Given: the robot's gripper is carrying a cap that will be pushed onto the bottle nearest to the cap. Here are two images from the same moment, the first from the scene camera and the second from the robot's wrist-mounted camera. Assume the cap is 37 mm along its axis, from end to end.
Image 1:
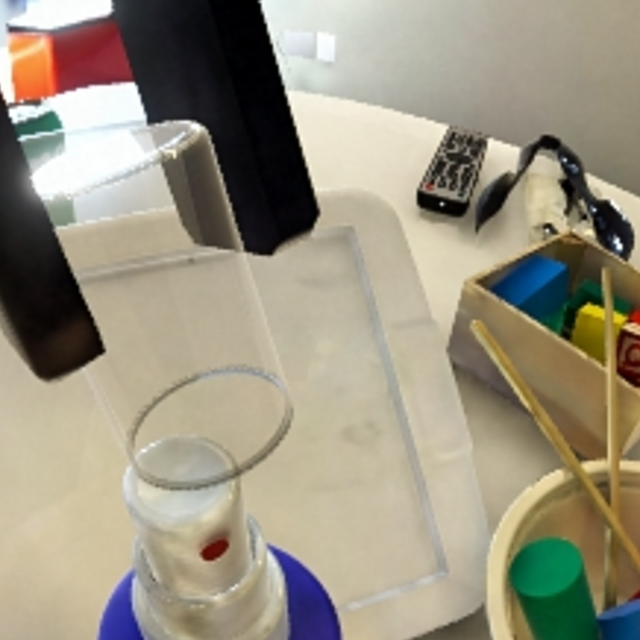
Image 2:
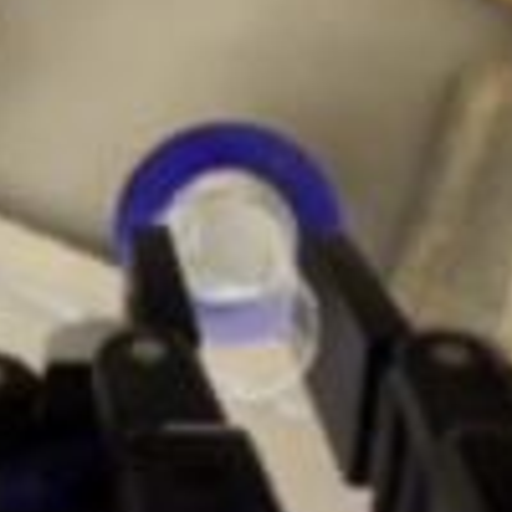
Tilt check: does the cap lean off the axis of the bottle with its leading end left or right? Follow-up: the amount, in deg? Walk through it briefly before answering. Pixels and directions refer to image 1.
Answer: Leading end at (208, 424)
30 mm back along its center line: (126, 214)
If it were straight, that would be at (192, 217)
The difference has a component of 66.6 px left
At about 9.69 px/mm, that's 66.6 / 9.69 = 6.9 mm
Its rear end leans asin(6.9 / 30) = 13° that way, so its leading end points right
Final answer: Right, 13°

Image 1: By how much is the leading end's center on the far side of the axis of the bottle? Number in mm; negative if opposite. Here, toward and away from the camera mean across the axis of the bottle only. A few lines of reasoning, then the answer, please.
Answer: Leading end at (208, 424), bottle at (180, 477)
Gap along the axis ≈ 5.0 mm
Pushed straight on, it lands at (211, 449)
Its miss has a component of 23.0 px away from the camera
Scale that way ≈ 5.75 px/mm
Offset = 23.0 / 5.75 = 4.0 mm
Final answer: 4.0

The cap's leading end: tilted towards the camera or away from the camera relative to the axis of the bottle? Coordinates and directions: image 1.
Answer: Towards

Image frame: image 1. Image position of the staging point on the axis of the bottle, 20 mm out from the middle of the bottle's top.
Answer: (161, 362)

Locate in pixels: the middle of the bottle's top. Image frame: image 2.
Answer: (241, 247)

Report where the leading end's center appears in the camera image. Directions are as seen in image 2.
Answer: (207, 256)

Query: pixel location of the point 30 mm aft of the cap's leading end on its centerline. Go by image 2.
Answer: (238, 316)

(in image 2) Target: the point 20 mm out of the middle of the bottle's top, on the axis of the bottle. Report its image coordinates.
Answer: (248, 254)

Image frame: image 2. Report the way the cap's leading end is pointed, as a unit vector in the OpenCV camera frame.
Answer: [-0.02, -0.25, 0.97]

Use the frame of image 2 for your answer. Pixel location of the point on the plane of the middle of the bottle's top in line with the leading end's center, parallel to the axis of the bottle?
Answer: (206, 254)

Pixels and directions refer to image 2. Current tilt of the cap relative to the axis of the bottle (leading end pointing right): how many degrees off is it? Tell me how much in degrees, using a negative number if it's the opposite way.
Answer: -7

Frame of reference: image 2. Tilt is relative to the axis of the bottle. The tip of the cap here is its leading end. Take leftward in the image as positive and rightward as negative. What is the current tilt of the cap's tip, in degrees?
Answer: 7°

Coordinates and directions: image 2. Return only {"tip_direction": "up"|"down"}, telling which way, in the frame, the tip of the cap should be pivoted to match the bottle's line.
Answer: {"tip_direction": "down"}

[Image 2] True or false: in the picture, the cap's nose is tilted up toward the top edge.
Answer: True
